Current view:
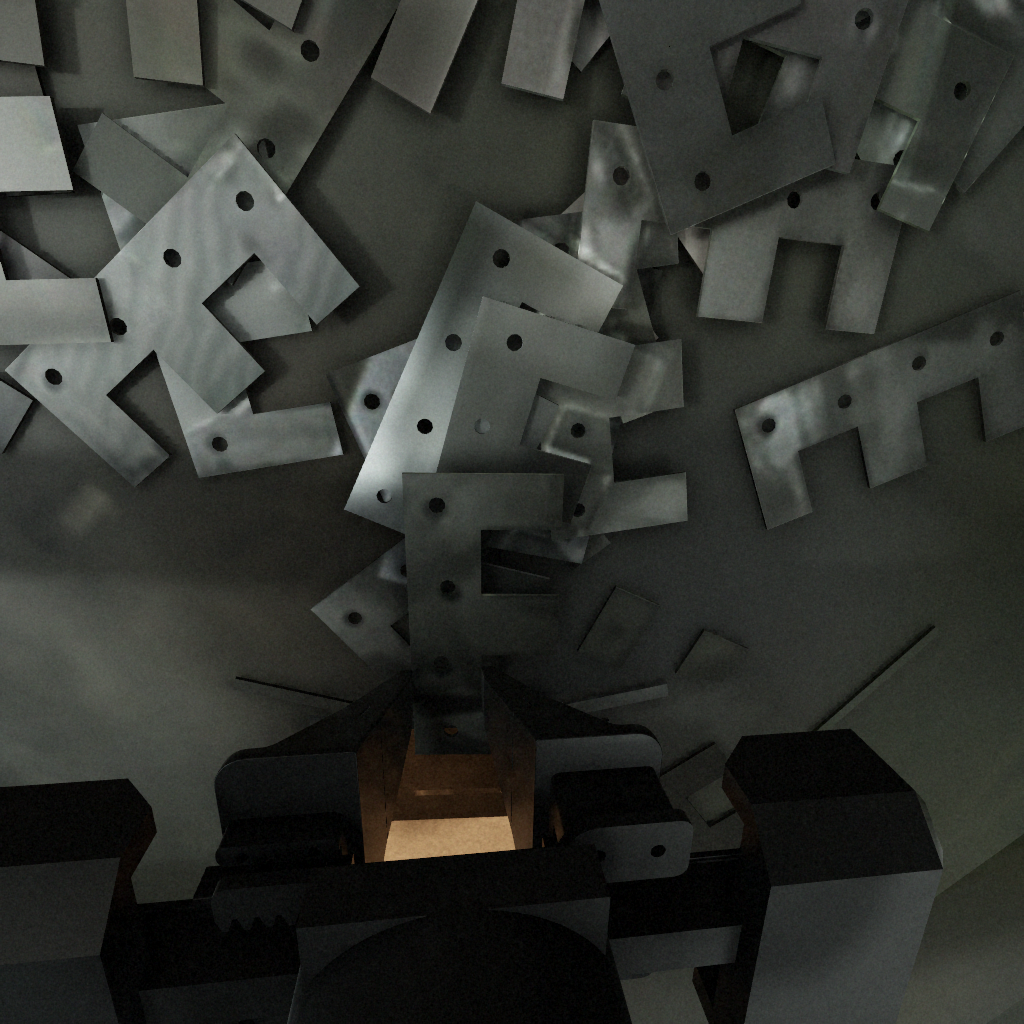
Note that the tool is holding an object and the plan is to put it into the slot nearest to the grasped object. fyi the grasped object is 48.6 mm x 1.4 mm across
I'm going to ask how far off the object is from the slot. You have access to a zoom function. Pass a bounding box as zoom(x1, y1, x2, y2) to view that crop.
zoom(270, 370, 710, 810)
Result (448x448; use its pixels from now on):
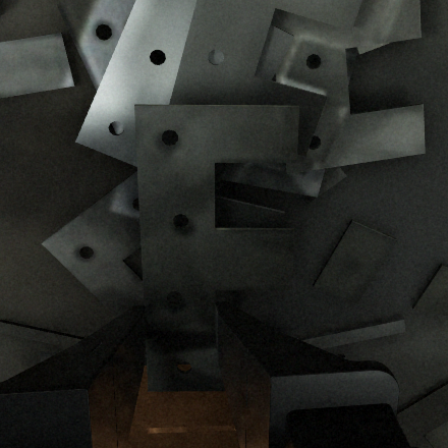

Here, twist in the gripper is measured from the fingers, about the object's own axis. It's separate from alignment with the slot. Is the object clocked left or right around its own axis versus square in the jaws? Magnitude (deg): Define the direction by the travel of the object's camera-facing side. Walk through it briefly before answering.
Across its leading end, its midline runs from (148, 390) to (287, 389)
Square in the fingers, that would run from (147, 395) to (286, 385)
So it's rolled about 6° left
=> left, 6°

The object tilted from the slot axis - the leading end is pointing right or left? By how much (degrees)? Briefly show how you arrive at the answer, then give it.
Leading end at (218, 390)
50 mm back along its center line: (217, 262)
If it were straight, that would be at (220, 263)
The difference has a component of 2.3 px left
At about 3.11 px/mm, that's 2.3 / 3.11 = 0.7 mm
Its rear end leans asin(0.7 / 50) = 1° that way, so its leading end points right
=> right, 1°

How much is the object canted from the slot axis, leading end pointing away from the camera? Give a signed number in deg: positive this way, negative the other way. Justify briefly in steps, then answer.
If it were straight, the object would be seen about 48° from end-on
It's seen about 49° from end-on
Its rear end leans 49 - 48 = 1° away from the camera, so its leading end points toward the camera
=> -1

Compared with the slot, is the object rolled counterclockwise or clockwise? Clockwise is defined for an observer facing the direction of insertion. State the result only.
clockwise

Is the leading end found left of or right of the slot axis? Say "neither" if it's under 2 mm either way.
neither

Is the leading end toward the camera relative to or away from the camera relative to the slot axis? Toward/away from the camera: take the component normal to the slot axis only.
away

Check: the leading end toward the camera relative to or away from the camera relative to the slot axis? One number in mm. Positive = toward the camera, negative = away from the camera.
-5.5

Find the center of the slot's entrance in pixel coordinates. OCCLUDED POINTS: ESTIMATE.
(218, 428)

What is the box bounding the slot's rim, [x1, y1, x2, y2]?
[146, 423, 290, 433]

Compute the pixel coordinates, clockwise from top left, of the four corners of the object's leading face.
(148, 388), (287, 388), (287, 391), (147, 391)

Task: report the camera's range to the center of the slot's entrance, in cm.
22.4 cm

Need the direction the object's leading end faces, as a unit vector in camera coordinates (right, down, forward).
[-0.01, 0.95, 0.30]

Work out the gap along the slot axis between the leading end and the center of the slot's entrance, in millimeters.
11.5 mm

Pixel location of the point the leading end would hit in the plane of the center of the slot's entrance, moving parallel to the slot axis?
(217, 416)
